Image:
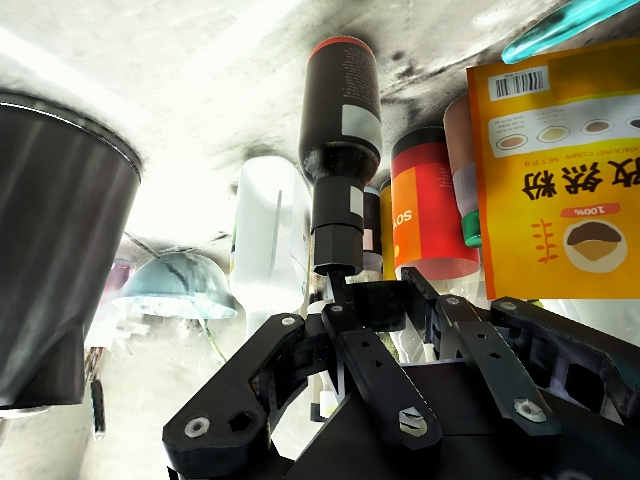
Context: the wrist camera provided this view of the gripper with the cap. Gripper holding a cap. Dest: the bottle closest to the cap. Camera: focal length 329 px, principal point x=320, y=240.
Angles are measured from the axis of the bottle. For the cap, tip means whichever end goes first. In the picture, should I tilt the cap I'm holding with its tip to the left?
No
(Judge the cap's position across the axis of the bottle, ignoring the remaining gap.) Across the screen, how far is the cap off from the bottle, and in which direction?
18 mm to the right
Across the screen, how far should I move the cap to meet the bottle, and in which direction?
18 mm to the left
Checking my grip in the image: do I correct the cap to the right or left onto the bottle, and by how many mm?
Left, 18 mm
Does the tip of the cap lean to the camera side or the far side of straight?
It leans to the camera side, by 12°.
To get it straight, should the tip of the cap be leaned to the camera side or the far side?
Lean it 12° to the far side.
